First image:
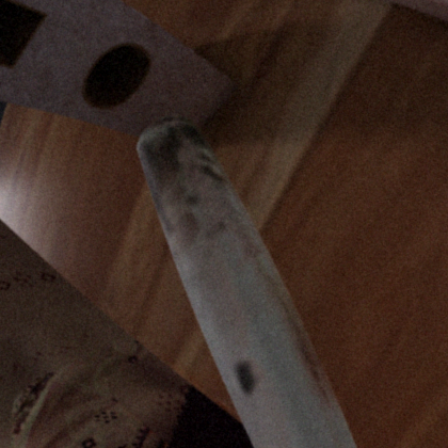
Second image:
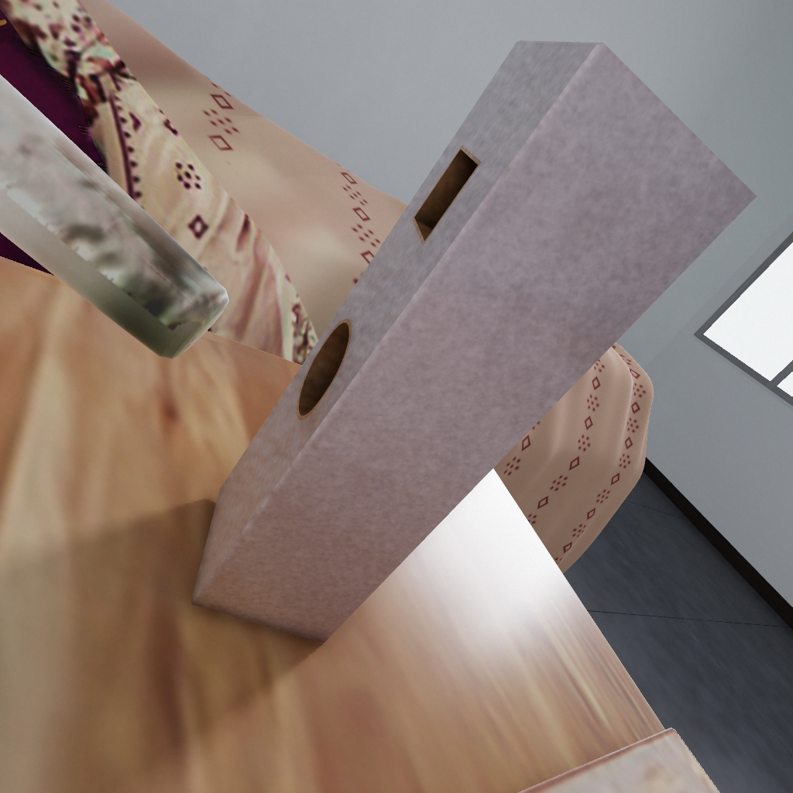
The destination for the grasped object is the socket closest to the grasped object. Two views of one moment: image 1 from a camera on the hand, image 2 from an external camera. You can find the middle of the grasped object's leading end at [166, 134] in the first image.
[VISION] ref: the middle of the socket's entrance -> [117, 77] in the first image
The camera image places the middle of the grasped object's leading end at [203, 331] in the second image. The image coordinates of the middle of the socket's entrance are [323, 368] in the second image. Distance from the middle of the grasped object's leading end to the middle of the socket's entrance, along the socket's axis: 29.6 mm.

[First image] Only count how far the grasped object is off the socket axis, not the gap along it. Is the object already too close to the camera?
No
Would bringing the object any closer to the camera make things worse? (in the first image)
No
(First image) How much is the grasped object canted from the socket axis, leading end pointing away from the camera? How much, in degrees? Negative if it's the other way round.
+7
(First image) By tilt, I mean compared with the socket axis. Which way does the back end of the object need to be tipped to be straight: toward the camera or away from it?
The back end needs to be tipped away from the camera.
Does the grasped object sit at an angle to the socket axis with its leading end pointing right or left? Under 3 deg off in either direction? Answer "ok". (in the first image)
right
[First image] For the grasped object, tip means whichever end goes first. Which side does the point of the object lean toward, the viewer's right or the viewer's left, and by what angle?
The viewer's right, 15°
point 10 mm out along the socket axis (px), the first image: [130, 89]
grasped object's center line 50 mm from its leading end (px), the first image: [217, 249]
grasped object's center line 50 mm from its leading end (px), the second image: [30, 180]
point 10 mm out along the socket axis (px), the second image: [288, 350]
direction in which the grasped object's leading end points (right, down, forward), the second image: [0.71, 0.66, 0.25]
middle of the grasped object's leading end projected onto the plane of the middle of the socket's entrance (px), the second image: [307, 382]
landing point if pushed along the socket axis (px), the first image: [124, 93]
